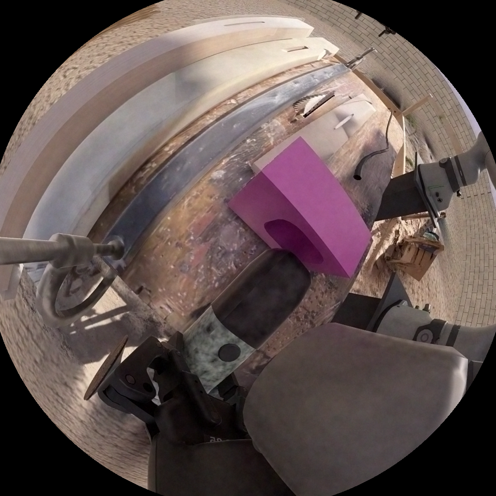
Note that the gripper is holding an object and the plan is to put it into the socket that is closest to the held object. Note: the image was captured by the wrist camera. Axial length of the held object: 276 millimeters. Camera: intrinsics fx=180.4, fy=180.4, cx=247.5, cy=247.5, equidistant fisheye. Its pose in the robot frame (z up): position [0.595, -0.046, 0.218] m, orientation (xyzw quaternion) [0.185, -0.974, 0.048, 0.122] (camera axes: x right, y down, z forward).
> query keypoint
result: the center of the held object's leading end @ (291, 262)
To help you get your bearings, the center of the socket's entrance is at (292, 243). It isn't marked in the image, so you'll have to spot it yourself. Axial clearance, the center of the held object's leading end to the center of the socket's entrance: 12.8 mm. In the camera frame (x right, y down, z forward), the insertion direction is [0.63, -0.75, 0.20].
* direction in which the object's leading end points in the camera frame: [0.68, -0.71, 0.20]
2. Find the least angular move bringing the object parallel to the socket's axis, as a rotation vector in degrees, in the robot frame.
[1, 0, 3]
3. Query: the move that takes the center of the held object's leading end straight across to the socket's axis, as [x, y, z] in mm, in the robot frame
[14.1, -5.0, 6.4]
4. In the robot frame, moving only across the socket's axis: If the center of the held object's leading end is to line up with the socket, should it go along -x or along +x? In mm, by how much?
14.1 mm +x
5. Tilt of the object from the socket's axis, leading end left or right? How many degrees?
4 degrees right
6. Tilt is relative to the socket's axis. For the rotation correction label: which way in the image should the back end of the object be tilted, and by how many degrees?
Right, 4°
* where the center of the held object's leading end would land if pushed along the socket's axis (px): (298, 253)
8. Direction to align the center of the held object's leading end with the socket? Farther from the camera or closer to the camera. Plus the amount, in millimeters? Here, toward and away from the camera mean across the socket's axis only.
Can't tell exactly from this view: probably between 20.0 mm closer and 8.0 mm closer. A closer look or another angle would help.
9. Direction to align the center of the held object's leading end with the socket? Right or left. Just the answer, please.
left
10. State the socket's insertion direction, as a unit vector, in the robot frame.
[-0.34, -0.94, 0.00]
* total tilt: 4 degrees
